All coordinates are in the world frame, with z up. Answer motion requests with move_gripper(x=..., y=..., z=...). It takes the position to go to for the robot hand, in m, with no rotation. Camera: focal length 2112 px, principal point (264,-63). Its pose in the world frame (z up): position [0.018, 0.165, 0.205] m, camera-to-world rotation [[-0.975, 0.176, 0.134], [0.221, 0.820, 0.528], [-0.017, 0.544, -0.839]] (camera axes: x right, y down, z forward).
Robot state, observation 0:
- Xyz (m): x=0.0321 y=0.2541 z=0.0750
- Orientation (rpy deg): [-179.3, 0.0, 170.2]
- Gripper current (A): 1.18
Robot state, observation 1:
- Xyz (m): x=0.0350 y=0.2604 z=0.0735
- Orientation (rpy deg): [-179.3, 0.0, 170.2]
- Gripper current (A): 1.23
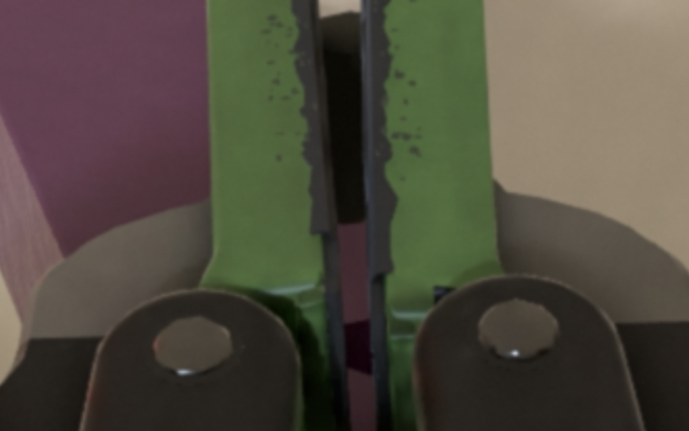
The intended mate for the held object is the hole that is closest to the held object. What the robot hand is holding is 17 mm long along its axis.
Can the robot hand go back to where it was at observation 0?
move_gripper(x=0.0321, y=0.2541, z=0.0750)
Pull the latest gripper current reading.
1.23 A
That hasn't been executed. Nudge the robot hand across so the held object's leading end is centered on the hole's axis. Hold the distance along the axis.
move_gripper(x=0.0322, y=0.2611, z=0.0719)
